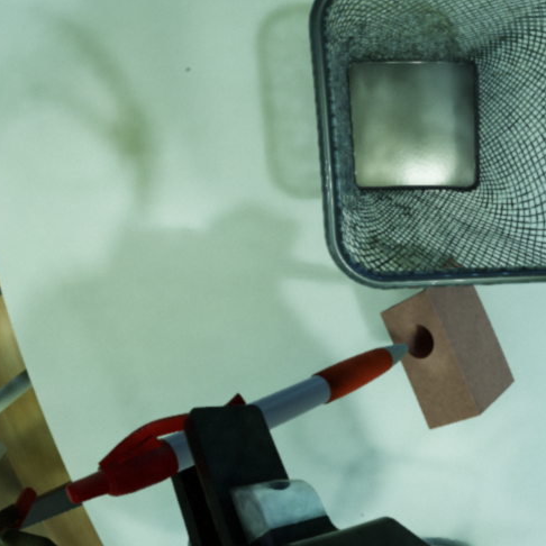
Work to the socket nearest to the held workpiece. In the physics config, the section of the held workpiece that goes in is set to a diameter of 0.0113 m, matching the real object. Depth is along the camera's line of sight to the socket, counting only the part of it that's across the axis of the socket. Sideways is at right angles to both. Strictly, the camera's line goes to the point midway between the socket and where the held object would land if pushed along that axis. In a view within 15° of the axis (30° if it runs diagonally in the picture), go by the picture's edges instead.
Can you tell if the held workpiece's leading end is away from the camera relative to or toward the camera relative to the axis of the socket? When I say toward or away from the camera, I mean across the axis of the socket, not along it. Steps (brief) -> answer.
Leading end at (404, 348), socket at (418, 341)
Gap along the axis ≈ 4.4 mm
Pushed straight in, it lands at (409, 345)
Its miss has a component of 9.5 px away from the camera
Scale that way ≈ 1.93 px/mm
Offset = 9.5 / 1.93 = 4.9 mm
Answer: away
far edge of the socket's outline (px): (405, 348)
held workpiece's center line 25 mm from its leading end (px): (371, 364)
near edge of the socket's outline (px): (431, 335)
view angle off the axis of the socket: 33°
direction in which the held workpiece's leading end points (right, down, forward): [0.72, -0.19, 0.67]
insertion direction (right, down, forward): [0.72, -0.19, 0.67]
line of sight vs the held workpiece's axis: 35°
